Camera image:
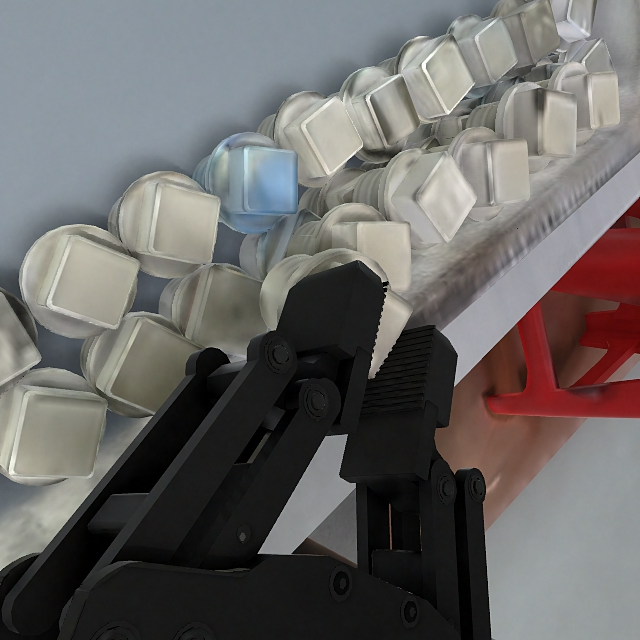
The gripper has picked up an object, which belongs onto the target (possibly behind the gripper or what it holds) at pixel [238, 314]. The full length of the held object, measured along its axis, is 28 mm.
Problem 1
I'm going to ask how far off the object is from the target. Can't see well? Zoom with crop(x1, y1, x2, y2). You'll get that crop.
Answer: crop(130, 120, 400, 390)
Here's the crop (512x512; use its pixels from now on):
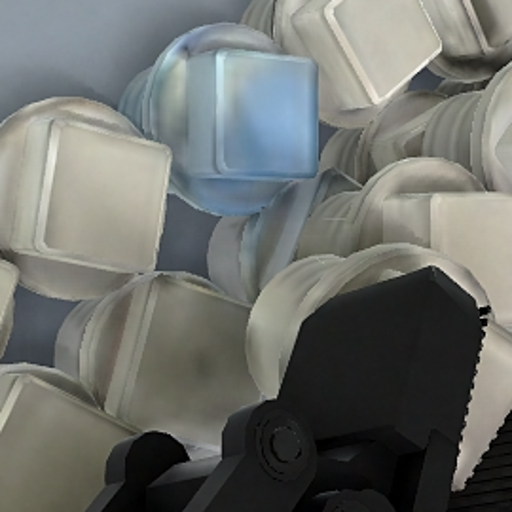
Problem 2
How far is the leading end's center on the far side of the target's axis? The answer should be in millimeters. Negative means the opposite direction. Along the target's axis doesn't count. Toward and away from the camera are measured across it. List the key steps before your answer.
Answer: Leading end at (313,333), target at (205,368)
Gap along the axis ≈ 22.0 mm
Pushed straight on, it lands at (219,326)
Its miss has a component of 9.2 px away from the camera
Scale that way ≈ 6.46 px/mm
Offset = 9.2 / 6.46 = 1.4 mm
So: +1.4
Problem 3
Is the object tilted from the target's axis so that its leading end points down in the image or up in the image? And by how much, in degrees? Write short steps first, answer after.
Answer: Leading end at (313,333)
10 mm back along its center line: (357,352)
If it were straight, that would be at (363,336)
The difference has a component of 16.3 px down in the image
At about 8.74 px/mm, that's 16.3 / 8.74 = 1.9 mm
Its tail end leans asin(1.9 / 10) = 11° that way, so its leading end points up in the image
So: 11 degrees up
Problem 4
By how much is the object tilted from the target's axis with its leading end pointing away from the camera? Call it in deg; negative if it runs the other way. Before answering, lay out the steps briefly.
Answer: If it were straight, the object would be seen about 35° from end-on
It's seen about 33° from end-on
Its tail end leans 35 - 33 = 2° towards the camera, so its leading end points away from the camera
So: +2
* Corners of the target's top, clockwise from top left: (158,270), (286,314), (250,460), (117,426)
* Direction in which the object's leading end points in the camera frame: [-0.53, -0.25, 0.81]
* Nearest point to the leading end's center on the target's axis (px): (299,379)
